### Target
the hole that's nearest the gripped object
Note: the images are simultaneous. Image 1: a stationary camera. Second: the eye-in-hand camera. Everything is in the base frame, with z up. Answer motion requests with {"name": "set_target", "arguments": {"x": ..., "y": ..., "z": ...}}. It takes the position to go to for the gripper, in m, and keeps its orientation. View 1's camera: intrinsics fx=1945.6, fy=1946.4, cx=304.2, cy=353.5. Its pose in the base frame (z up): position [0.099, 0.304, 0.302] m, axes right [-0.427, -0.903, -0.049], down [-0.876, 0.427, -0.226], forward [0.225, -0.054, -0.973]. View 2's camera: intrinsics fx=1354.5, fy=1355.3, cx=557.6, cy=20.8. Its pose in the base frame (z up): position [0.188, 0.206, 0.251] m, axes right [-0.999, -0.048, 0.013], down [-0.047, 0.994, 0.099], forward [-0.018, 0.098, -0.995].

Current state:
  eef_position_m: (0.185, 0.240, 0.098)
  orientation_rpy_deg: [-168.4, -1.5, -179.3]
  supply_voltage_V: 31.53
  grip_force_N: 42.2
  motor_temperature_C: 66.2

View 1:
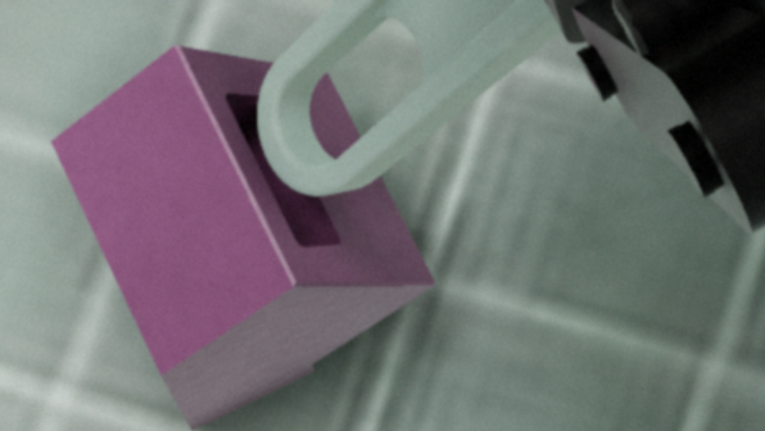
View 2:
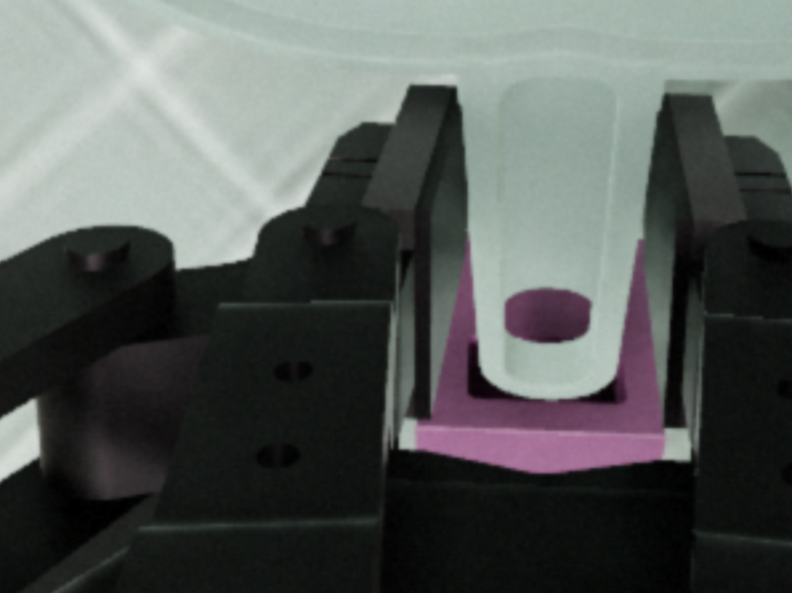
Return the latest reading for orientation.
[-168.4, -1.5, -179.3]
